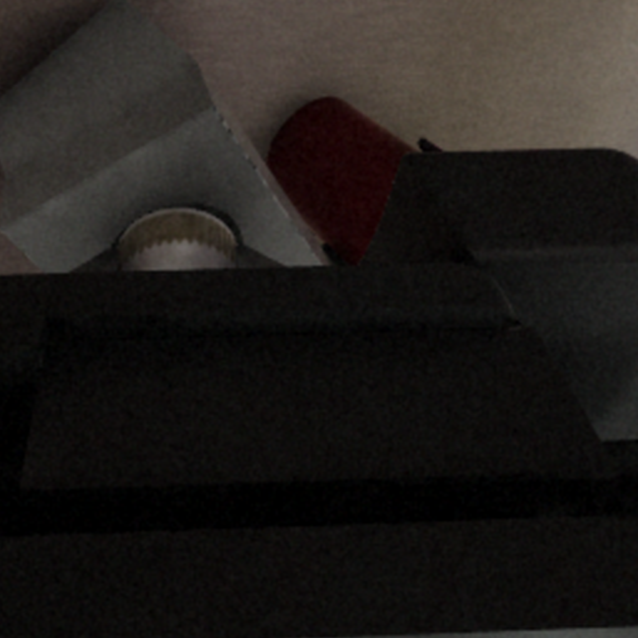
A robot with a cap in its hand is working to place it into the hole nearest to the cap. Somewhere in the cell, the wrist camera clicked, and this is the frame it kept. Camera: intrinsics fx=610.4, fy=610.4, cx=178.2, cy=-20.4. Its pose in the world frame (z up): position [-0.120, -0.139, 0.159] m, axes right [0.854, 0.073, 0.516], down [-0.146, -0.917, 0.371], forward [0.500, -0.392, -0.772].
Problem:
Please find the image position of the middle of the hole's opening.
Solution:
[176, 257]

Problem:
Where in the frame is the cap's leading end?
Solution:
[177, 253]

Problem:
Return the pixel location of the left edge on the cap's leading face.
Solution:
[117, 262]

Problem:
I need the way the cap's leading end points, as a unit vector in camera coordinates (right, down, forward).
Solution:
[-0.03, -0.39, 0.92]

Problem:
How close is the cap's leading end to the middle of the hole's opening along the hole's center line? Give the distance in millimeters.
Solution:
4.0 mm

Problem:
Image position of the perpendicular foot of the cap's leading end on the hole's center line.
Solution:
[179, 269]

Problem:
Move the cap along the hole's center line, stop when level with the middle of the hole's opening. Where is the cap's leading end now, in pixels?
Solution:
[174, 241]

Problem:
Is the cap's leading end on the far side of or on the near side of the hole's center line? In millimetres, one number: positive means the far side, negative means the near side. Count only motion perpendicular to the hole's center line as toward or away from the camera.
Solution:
-5.7

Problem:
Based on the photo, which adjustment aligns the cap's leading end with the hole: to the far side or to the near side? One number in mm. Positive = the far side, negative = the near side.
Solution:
5.7

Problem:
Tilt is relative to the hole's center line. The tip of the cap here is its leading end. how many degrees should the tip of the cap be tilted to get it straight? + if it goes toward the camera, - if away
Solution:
+2°

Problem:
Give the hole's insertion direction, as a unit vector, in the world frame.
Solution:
[0.36, 0.00, -0.93]

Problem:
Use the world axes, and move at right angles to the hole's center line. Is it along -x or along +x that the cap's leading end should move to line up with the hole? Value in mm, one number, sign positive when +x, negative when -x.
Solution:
0.9

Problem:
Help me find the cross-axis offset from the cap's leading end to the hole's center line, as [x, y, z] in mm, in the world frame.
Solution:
[0.9, -5.6, 0.4]

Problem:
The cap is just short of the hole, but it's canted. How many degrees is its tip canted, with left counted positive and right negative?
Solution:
-8°

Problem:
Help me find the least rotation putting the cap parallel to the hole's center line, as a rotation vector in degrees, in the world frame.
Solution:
[1, 8, 0]
